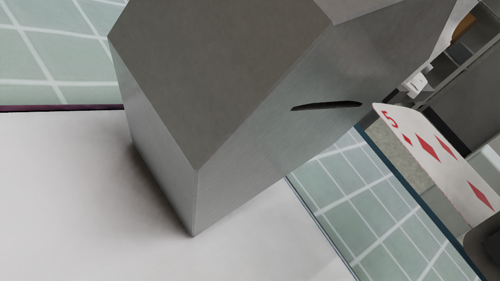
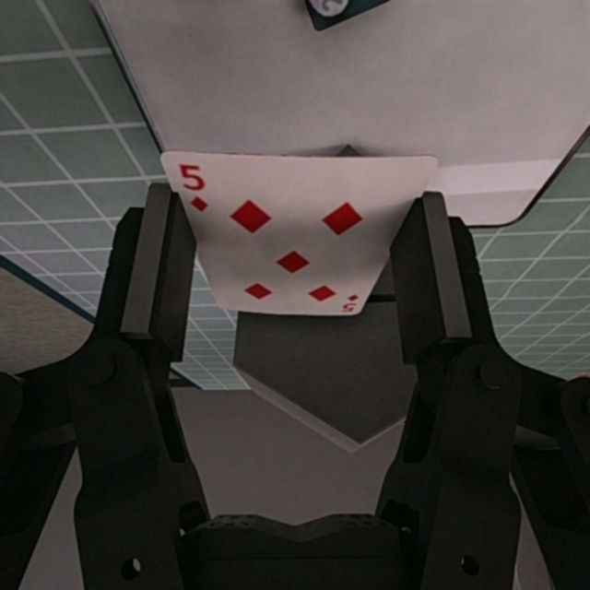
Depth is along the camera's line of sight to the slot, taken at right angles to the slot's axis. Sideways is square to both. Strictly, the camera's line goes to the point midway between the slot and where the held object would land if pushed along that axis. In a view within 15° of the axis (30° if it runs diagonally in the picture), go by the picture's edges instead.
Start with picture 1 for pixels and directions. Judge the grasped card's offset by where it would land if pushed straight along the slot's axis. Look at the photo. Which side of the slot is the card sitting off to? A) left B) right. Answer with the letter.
B

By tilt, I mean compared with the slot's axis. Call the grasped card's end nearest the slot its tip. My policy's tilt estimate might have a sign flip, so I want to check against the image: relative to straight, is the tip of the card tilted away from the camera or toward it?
The tip is tilted away from the camera.

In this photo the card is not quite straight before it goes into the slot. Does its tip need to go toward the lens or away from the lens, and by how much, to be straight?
Toward the lens, 7°

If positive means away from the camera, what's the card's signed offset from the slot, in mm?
+23 mm

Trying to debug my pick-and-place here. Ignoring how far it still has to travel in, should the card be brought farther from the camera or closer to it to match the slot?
Closer

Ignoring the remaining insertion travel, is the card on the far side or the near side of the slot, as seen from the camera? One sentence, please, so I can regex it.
It is on the far side.
